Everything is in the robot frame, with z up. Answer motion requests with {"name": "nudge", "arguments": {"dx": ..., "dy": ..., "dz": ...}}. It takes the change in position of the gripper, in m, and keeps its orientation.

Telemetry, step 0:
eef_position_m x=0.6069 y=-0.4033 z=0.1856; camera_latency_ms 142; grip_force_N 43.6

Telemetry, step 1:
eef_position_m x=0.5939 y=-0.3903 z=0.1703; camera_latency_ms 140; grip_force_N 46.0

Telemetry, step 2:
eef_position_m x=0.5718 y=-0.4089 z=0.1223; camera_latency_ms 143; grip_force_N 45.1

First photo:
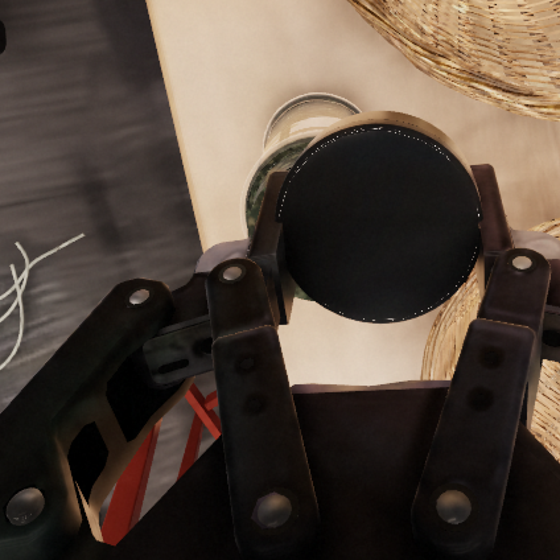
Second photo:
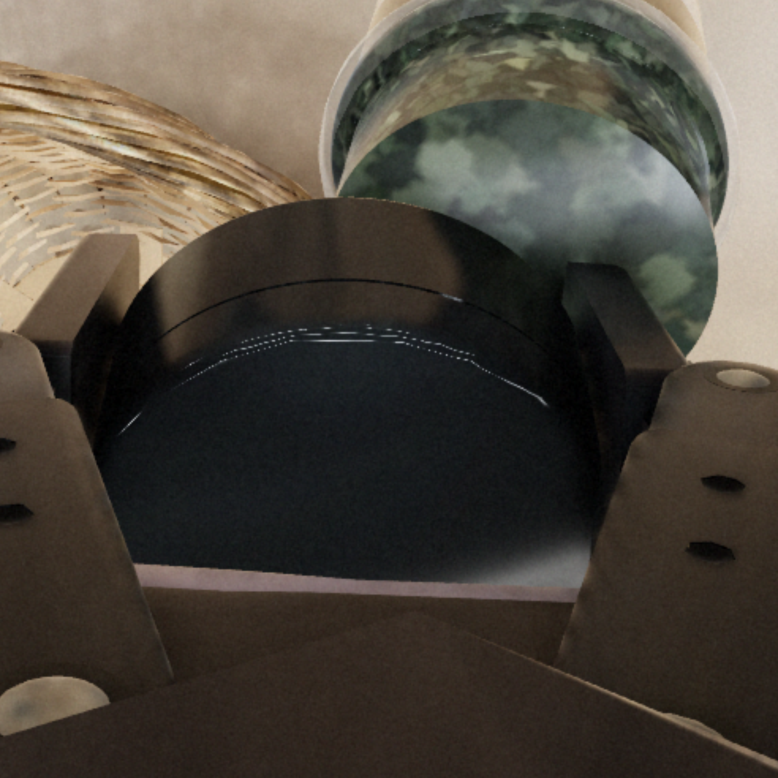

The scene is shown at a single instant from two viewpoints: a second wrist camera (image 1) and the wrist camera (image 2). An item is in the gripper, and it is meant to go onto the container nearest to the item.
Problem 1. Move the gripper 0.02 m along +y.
{"name": "nudge", "arguments": {"dx": 0.0000, "dy": 0.0200, "dz": 0.0000}}
